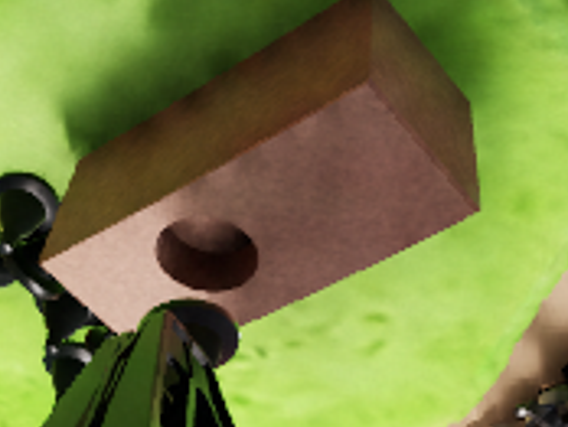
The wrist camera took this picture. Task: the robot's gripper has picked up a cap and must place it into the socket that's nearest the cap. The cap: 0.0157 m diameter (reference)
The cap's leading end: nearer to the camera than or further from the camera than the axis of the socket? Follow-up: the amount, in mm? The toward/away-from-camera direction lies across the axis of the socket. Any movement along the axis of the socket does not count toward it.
4 mm nearer
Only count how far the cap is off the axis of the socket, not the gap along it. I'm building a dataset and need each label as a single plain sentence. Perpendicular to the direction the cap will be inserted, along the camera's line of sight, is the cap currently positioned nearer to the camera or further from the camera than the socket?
It is positioned nearer to the camera.
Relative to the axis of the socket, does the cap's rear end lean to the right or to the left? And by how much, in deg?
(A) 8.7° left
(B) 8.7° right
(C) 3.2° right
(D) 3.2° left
B
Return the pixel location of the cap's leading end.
(188, 329)
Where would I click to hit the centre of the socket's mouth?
(206, 255)
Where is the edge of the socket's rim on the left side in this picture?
(154, 244)
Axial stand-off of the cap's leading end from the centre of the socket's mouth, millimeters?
21 mm
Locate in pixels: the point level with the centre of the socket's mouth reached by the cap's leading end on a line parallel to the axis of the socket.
(207, 240)
